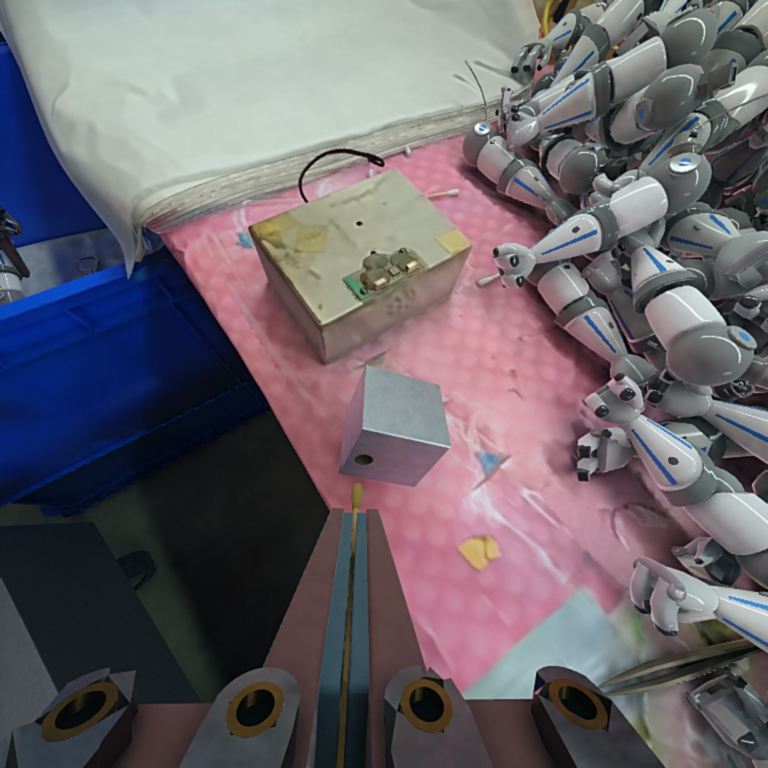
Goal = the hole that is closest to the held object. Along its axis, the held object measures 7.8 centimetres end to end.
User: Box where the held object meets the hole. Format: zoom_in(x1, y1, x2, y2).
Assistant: zoom_in(240, 420, 430, 610)
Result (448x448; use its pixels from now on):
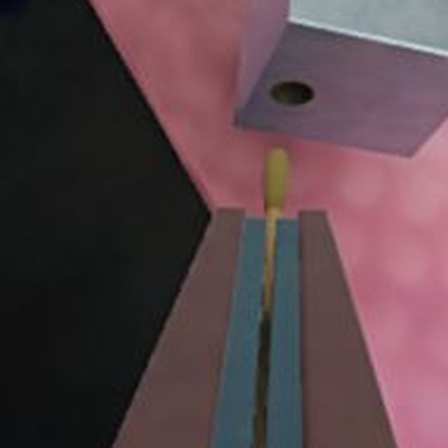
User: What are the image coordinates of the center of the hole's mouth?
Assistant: (292, 93)
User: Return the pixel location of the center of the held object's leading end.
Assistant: (277, 151)
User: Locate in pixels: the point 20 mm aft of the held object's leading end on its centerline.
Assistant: (271, 248)
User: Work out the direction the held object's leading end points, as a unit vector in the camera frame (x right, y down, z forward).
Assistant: [-0.02, -0.48, 0.88]
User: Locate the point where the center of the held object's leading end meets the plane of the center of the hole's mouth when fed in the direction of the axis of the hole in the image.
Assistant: (282, 77)
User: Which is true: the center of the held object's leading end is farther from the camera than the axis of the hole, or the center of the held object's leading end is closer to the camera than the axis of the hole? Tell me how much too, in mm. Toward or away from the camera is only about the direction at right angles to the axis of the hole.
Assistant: 5.7 mm closer
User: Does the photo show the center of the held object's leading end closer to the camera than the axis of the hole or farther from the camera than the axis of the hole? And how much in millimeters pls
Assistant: 5.7 mm closer
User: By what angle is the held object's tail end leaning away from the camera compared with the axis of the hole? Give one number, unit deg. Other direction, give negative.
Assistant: -16
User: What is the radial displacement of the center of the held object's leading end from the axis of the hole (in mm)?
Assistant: 6.1
